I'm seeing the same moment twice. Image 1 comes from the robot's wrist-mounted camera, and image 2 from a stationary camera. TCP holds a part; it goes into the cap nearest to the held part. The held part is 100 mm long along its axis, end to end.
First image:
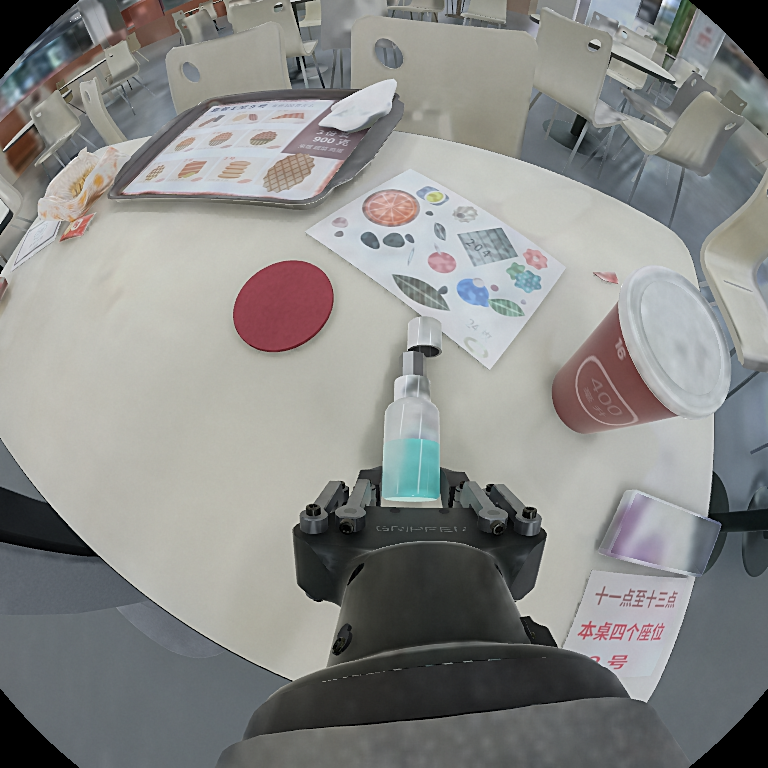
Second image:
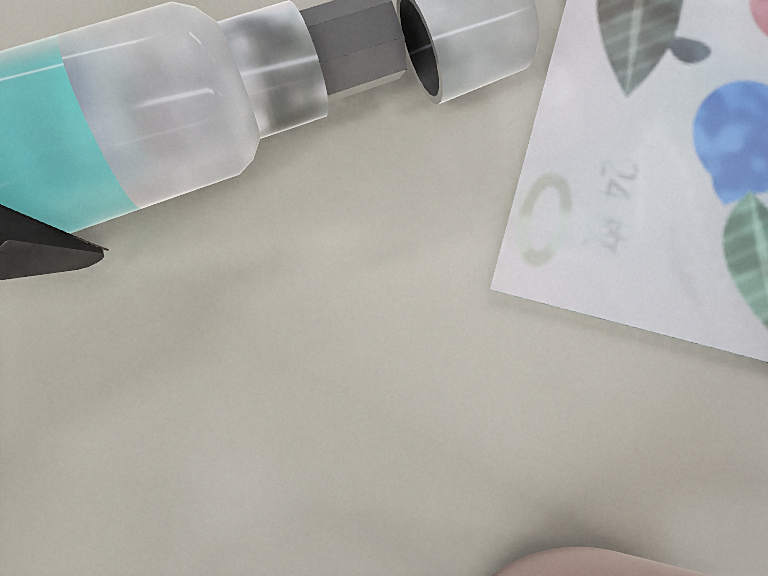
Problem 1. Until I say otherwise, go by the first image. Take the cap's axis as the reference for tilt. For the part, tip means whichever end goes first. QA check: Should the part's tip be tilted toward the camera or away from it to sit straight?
The tip should be tilted 7° toward the camera.

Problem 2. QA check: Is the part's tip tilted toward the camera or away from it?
The tip is tilted 7° away from the camera.

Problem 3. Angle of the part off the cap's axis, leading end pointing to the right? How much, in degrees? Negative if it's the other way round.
-1

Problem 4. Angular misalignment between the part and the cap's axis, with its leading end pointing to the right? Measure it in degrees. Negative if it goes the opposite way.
-1

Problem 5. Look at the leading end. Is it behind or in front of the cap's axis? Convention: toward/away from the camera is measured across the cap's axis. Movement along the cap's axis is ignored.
behind
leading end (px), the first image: (412, 357)
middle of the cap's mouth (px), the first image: (424, 351)
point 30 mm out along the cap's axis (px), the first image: (424, 391)
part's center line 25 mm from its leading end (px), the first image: (412, 389)
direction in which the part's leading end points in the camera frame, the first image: [0.04, -0.91, 0.41]
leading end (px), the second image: (388, 34)
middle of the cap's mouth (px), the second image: (418, 48)
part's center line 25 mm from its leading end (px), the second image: (285, 67)
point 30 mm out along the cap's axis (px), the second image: (291, 99)
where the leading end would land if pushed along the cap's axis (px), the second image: (403, 28)
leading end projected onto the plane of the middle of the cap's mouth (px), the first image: (412, 353)

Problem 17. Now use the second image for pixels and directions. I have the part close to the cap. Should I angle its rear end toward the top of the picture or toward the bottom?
Bottom
